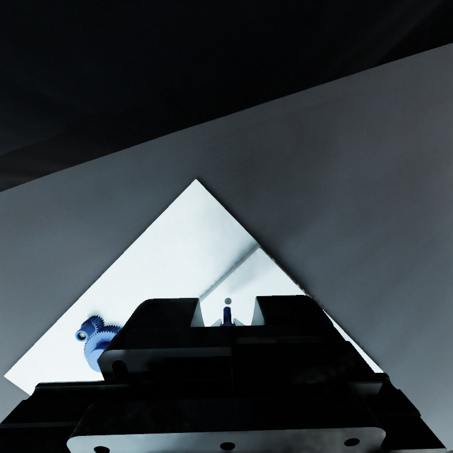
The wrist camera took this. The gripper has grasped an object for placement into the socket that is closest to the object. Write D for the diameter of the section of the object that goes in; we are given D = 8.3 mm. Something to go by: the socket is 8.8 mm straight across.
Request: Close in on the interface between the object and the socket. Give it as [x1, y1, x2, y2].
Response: [180, 250, 280, 350]
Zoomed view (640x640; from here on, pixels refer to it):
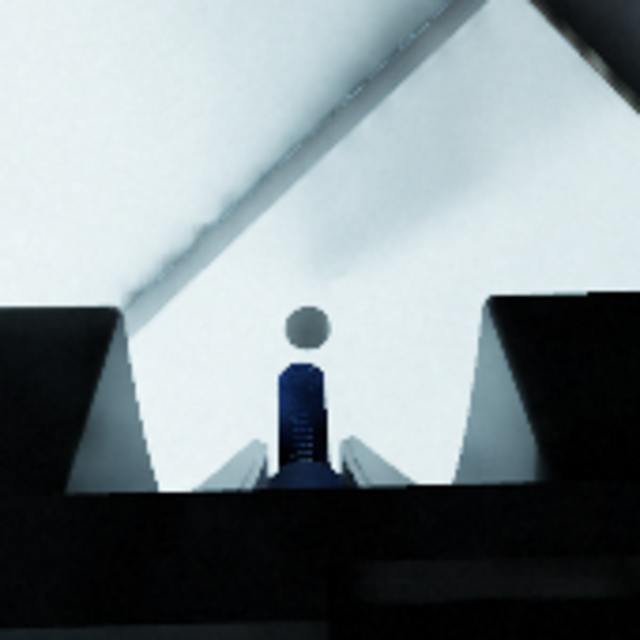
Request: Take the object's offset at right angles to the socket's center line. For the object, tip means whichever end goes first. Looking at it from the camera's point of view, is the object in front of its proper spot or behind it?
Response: front
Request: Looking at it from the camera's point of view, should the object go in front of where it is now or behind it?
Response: behind
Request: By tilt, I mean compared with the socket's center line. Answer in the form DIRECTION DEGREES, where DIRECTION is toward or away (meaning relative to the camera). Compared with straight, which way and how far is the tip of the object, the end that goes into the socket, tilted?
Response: toward 9.5
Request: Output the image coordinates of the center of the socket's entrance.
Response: (307, 328)
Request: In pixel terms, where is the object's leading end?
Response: (300, 379)
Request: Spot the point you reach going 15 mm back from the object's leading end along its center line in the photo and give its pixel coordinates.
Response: (303, 459)
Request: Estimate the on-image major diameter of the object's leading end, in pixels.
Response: 48 px
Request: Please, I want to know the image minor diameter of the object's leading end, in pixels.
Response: 38 px
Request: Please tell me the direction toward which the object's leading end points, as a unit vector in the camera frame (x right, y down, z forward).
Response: [-0.02, -0.28, 0.96]
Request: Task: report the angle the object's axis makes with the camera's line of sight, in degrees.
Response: 46.3 degrees
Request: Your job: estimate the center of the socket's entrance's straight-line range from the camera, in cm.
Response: 19.9 cm
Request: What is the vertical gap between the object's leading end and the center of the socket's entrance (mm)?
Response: 19 mm
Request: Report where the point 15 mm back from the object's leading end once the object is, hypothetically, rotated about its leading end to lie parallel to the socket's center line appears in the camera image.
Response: (303, 445)
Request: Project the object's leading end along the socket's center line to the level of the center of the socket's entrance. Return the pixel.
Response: (298, 311)
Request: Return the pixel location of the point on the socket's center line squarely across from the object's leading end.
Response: (310, 398)
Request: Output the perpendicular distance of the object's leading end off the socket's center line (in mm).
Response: 4 mm
